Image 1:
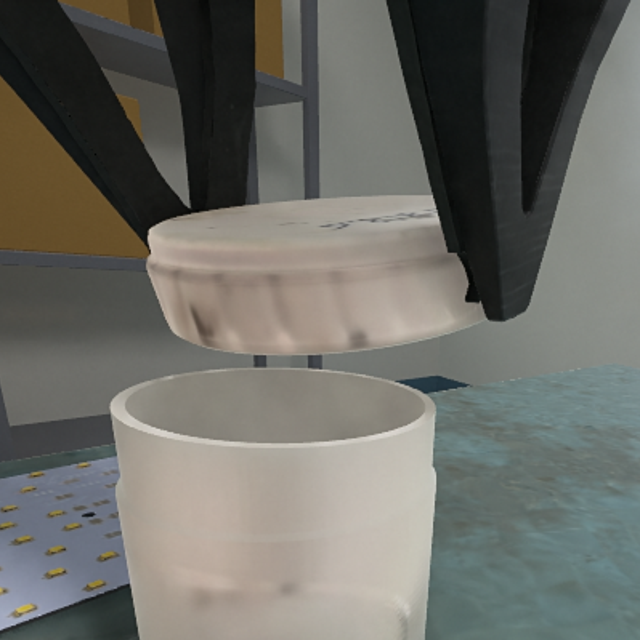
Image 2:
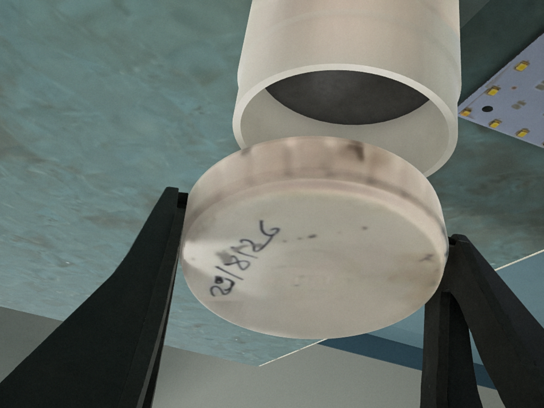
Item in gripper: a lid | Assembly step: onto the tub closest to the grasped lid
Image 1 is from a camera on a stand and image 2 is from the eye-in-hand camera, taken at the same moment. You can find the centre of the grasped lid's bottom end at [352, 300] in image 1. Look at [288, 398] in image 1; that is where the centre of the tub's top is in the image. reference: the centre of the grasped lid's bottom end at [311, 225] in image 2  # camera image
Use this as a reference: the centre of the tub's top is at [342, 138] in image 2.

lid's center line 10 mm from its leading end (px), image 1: [342, 245]
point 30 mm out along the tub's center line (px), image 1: [282, 219]
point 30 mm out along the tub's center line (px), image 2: [332, 253]
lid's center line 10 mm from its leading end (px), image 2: [311, 259]
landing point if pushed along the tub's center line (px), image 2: [317, 166]
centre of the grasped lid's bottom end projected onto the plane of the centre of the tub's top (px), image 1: [351, 388]
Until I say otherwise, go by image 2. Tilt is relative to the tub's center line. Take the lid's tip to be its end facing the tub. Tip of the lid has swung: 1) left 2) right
1
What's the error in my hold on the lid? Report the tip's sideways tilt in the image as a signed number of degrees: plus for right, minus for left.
-5°
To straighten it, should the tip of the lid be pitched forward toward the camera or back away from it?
The tip should be pitched forward toward the camera.
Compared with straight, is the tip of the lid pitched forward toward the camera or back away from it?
The tip is pitched back away from the camera.
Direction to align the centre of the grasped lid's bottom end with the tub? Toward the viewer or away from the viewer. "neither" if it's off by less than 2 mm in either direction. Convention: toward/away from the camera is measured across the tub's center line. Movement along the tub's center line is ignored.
toward
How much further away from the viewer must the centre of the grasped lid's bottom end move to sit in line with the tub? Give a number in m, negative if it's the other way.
-0.014
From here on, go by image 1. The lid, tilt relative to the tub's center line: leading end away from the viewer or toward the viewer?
away
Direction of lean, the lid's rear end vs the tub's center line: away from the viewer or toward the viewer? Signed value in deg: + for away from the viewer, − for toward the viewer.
-8
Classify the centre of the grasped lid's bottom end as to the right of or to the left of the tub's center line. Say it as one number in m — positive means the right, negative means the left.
+0.011
